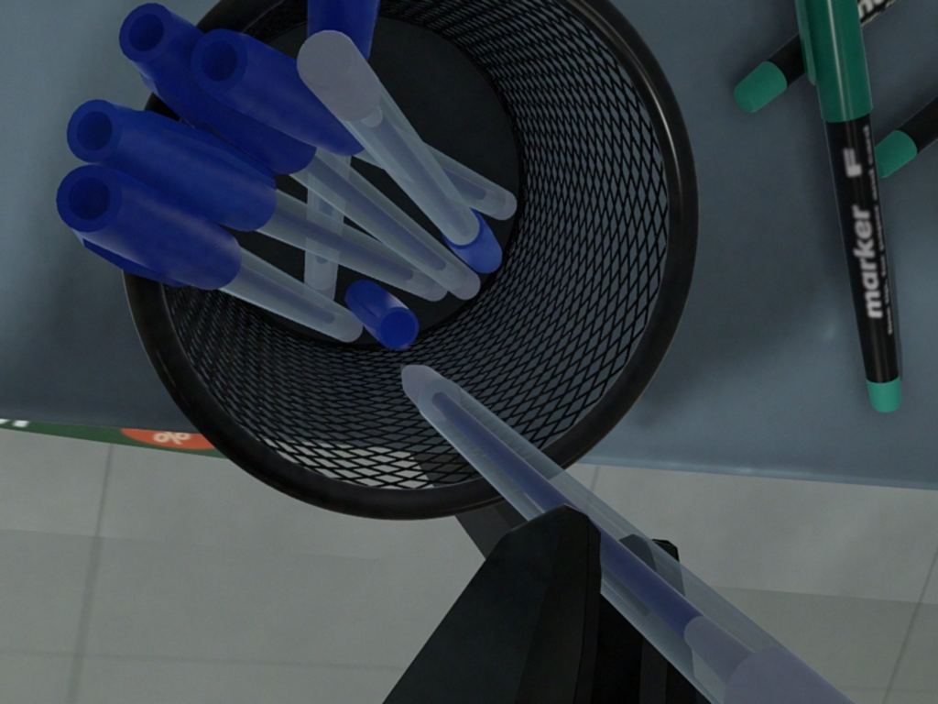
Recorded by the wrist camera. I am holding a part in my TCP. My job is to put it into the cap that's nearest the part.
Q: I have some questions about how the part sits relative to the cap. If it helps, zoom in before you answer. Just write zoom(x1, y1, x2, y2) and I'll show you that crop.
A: zoom(300, 270, 460, 430)
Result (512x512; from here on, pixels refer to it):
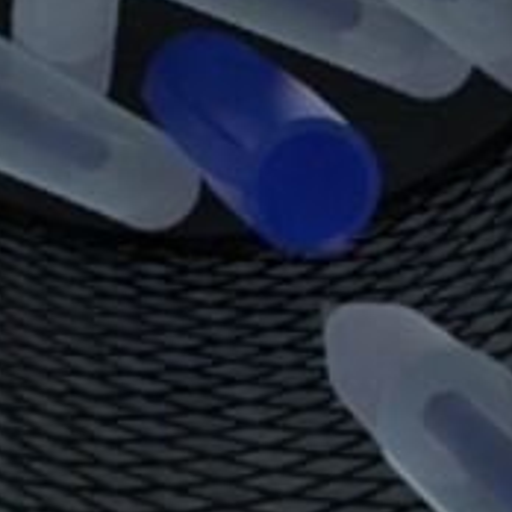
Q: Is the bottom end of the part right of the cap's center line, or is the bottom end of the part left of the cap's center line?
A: left
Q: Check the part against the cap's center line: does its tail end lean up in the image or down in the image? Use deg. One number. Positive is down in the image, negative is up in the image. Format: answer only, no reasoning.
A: -1
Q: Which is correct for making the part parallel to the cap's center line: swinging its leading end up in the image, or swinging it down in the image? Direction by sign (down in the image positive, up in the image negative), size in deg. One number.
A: -1
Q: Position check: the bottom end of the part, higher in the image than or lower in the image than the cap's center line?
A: lower
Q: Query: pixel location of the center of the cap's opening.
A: x=312, y=186
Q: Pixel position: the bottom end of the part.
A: x=324, y=307
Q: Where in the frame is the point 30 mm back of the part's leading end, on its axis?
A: x=478, y=444
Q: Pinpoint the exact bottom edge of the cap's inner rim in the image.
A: x=313, y=242
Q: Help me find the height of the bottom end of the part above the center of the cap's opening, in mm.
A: 26 mm
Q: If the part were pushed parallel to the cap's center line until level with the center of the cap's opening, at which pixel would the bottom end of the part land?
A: x=233, y=207
